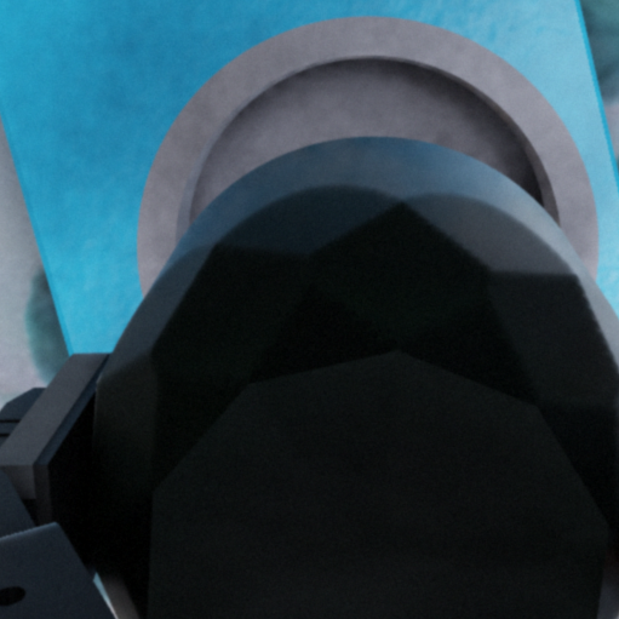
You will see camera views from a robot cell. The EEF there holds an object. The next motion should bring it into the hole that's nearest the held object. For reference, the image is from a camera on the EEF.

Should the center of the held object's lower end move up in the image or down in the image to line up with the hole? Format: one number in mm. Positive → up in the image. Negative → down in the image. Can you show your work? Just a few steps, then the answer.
Leading end at [374, 362], hole at [369, 250]
Gap along the axis ≈ 35.4 mm
Pushed straight in, it lands at [371, 318]
Its miss has a component of 68.3 px down in the image
Scale that way ≈ 4.91 px/mm
Offset = 68.3 / 4.91 = 13.9 mm
Answer: +13.9

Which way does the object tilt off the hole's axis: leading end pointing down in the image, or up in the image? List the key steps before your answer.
Leading end at [374, 362]
50 mm back along its center line: [375, 501]
If it were straight, that would be at [381, 467]
The difference has a component of 34.4 px down in the image
At about 8.05 px/mm, that's 34.4 / 8.05 = 4.3 mm
Its tail end leans asin(4.3 / 50) = 5° that way, so its leading end points up in the image
Answer: up

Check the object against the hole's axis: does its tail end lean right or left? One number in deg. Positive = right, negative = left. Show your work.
Leading end at [374, 362]
50 mm back along its center line: [375, 501]
If it were straight, that would be at [381, 467]
The difference has a component of 6.1 px left
At about 8.3 px/mm, that's 6.1 / 8.3 = 0.7 mm
Its tail end leans asin(0.7 / 50) = 1° that way, so its leading end points right
Answer: -1

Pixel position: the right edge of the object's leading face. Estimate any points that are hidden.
[601, 362]

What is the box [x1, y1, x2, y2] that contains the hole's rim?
[175, 55, 561, 437]

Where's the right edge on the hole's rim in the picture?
[561, 249]

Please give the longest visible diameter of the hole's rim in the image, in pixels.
386 px

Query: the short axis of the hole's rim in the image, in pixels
380 px

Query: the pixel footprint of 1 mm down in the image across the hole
4.9
